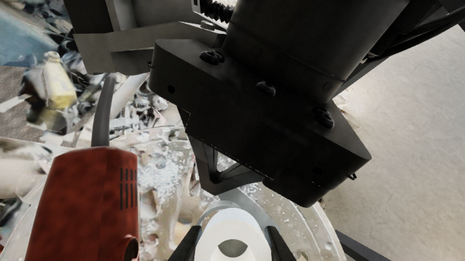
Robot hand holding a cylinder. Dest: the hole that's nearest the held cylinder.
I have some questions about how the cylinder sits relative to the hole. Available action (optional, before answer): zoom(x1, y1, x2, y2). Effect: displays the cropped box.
zoom(180, 141, 300, 261)
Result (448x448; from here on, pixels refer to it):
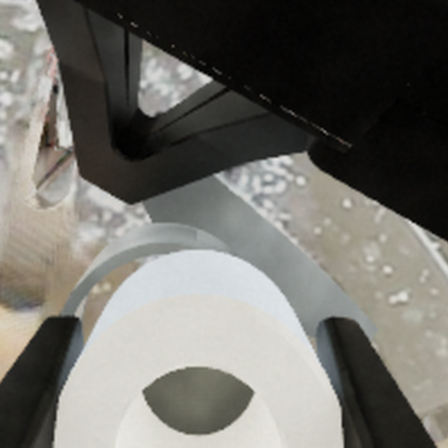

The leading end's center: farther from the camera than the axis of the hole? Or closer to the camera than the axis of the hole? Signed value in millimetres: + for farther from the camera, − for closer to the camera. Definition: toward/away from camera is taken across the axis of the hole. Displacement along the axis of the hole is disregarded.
-3

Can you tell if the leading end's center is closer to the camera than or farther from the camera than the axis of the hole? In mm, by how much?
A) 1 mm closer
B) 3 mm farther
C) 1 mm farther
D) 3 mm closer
D

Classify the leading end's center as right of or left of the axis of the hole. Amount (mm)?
Right, 6 mm

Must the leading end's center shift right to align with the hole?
No

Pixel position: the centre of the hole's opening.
x=163, y=363

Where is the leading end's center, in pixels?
x=198, y=363

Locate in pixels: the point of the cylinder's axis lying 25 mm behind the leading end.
x=198, y=435

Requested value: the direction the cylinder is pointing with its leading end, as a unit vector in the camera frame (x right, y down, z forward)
[0.00, 0.25, 0.97]

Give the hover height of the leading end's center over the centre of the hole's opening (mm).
9 mm

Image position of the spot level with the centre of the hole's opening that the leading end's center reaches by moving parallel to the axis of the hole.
x=198, y=344

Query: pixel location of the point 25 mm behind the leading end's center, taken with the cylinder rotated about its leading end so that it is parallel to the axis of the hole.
x=199, y=438

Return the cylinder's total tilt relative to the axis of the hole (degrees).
1.0°
